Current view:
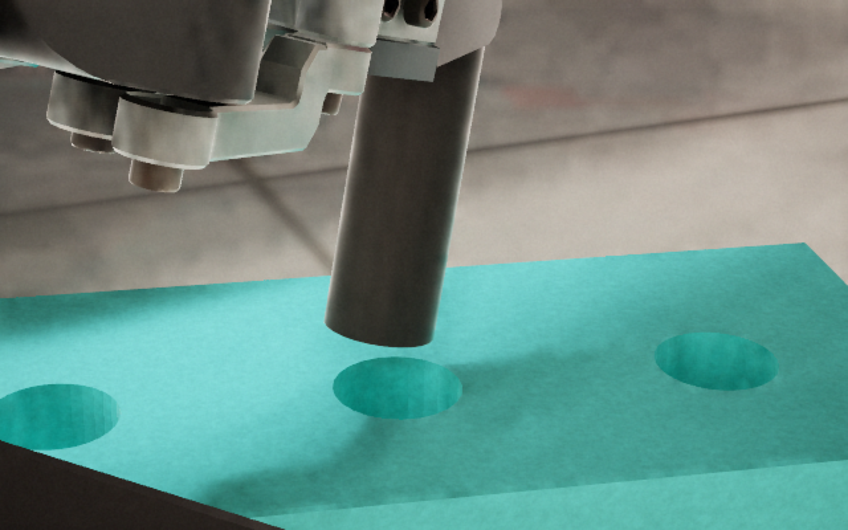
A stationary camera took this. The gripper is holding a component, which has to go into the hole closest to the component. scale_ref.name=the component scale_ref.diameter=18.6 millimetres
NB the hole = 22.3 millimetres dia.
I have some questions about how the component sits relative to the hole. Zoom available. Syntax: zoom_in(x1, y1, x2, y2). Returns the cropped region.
zoom_in(50, 0, 570, 520)
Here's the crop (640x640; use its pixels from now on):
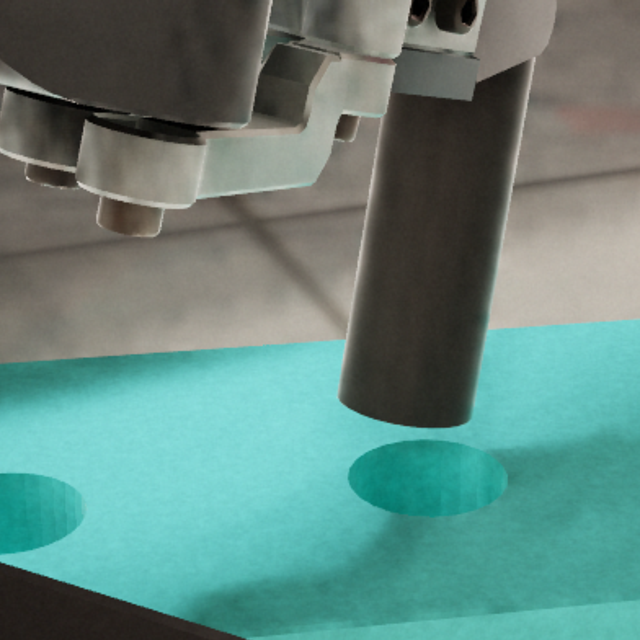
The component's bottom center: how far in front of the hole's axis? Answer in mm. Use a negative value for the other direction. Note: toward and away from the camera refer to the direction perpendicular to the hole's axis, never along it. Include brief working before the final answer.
Bottom at (404, 406), hole at (427, 476)
Gap along the axis ≈ 12.5 mm
Pushed straight in, it lands at (403, 486)
Its miss has a component of 10.0 px toward the viewer
Scale that way ≈ 3.47 px/mm
Offset = 10.0 / 3.47 = 2.9 mm
Answer: 2.9
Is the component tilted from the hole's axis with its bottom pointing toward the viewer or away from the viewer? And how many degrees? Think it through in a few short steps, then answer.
If it were straight, the component would be seen about 63° from end-on
It's seen about 73° from end-on
Its upper end leans 73 - 63 = 10° away from the viewer, so its bottom points toward the viewer
Answer: Toward, 10°
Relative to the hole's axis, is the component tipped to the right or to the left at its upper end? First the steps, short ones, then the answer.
Bottom at (404, 406)
30 mm back along its center line: (440, 193)
If it were straight, that would be at (408, 201)
The difference has a component of 31.5 px to the right
At about 7.58 px/mm, that's 31.5 / 7.58 = 4.2 mm
Its upper end leans asin(4.2 / 30) = 8° that way, so its bottom points to the left
Answer: Right
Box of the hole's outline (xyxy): [347, 439, 507, 516]
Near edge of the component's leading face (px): (405, 427)
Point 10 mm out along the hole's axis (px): (429, 413)
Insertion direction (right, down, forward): [-0.03, 0.91, 0.42]
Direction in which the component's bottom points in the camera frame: [-0.16, 0.95, 0.25]
